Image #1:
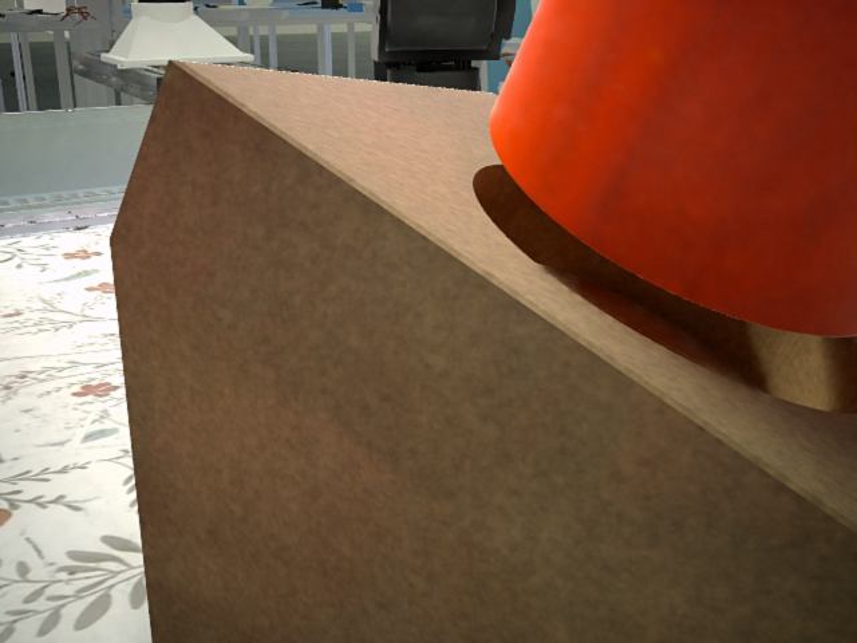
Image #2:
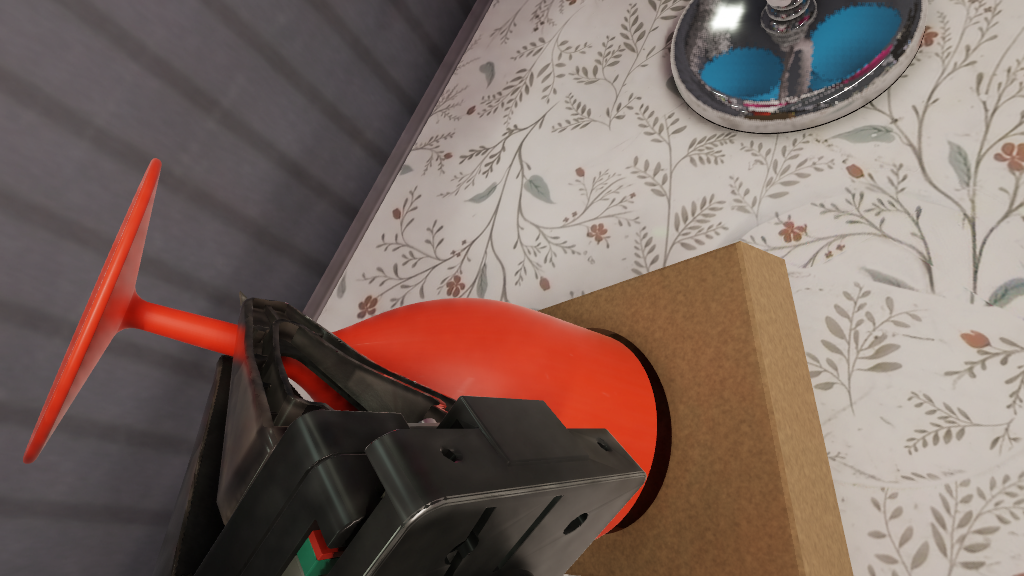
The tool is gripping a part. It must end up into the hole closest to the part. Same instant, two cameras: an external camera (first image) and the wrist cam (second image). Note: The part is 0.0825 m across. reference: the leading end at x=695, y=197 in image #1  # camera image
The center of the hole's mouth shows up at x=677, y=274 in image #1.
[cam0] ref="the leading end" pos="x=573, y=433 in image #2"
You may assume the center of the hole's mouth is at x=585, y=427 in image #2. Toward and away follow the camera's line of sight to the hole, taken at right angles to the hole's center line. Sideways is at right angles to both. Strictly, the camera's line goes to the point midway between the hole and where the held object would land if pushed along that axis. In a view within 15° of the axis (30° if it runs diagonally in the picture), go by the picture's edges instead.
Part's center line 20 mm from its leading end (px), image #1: x=747, y=101
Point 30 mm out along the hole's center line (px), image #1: x=763, y=130
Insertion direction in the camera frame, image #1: [-0.41, 0.83, 0.39]
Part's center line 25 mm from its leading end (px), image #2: x=527, y=420
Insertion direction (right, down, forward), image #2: [0.75, 0.16, 0.65]
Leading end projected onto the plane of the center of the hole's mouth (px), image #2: x=595, y=433
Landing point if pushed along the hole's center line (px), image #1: x=659, y=258
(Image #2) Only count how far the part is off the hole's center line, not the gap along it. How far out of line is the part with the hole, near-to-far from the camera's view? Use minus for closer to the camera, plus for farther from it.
-5 mm
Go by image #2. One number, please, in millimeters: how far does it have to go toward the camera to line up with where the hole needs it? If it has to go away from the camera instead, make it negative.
-5 mm
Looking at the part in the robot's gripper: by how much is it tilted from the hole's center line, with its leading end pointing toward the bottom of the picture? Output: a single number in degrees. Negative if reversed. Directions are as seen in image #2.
+11
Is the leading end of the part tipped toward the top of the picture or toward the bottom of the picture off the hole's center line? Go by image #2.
Down
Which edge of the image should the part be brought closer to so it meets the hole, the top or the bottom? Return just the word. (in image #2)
top
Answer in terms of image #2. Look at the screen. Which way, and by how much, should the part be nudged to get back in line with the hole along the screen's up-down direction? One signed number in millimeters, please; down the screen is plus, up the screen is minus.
-2 mm
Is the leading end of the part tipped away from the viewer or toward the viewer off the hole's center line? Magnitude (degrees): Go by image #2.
2 degrees toward
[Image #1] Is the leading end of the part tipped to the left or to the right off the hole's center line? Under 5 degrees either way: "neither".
neither
